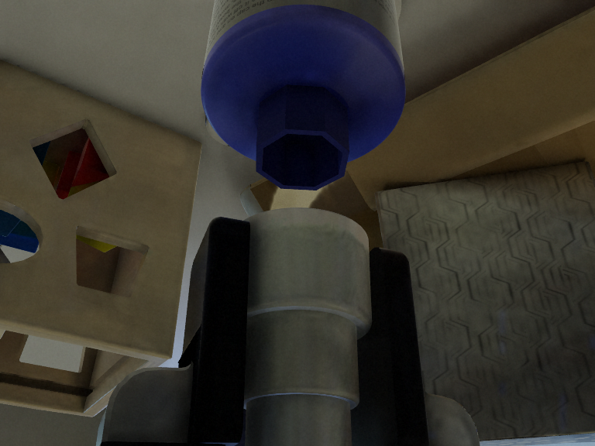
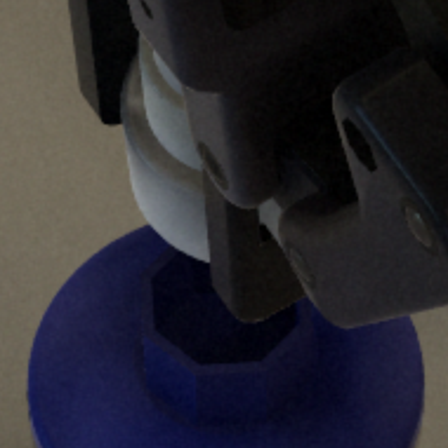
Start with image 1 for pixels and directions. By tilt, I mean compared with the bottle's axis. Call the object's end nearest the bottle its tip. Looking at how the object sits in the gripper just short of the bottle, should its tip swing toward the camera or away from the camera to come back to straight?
Its tip should swing 4° away from the camera.
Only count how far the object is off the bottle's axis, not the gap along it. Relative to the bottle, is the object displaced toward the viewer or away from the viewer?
Toward the viewer
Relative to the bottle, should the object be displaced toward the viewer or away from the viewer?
Away from the viewer
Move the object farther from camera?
Yes
